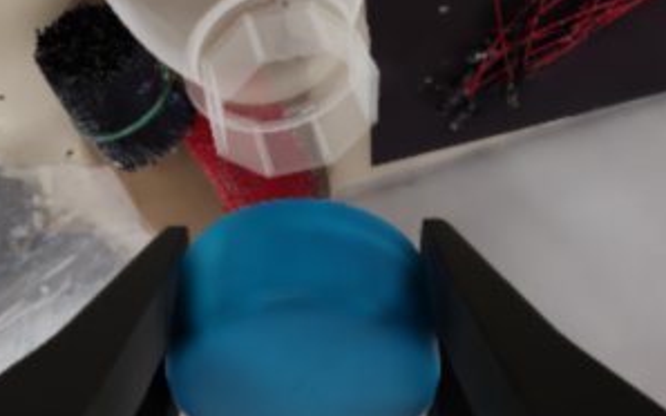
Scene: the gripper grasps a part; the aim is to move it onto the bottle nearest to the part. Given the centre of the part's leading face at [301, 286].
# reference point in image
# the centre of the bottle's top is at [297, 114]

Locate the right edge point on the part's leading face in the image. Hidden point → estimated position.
[425, 267]

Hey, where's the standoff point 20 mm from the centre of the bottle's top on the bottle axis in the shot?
[337, 219]

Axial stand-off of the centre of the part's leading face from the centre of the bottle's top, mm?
23 mm

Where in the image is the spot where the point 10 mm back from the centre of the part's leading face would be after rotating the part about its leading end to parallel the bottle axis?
[323, 357]

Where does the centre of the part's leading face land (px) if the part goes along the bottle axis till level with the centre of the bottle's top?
[262, 156]

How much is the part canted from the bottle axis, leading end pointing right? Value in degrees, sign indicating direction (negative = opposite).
+13

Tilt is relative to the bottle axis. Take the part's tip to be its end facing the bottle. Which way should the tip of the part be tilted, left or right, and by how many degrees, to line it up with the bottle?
Left, 13 degrees

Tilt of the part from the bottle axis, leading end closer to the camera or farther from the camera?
farther

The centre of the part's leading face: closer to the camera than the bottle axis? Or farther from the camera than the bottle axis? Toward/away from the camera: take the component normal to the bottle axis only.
farther

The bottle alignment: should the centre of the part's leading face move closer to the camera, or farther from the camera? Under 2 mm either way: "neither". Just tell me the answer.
closer

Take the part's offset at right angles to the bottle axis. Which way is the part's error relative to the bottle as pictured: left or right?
Left

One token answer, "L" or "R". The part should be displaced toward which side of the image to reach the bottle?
R
